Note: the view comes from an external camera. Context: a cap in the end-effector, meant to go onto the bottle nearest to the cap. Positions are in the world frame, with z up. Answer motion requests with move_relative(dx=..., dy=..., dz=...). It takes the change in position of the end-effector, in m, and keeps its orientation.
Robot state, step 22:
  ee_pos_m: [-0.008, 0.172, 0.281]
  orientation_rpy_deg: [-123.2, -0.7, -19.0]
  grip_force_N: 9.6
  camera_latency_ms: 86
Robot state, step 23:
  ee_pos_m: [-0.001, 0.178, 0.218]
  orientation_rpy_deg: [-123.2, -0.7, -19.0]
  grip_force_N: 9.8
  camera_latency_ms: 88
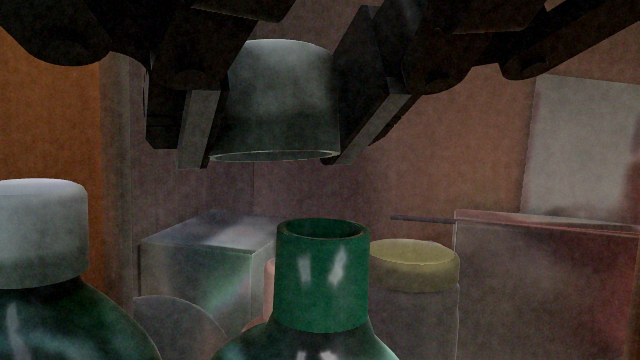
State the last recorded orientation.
[-123.2, -0.7, -19.0]
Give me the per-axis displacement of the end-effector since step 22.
[0.007, 0.006, -0.063]
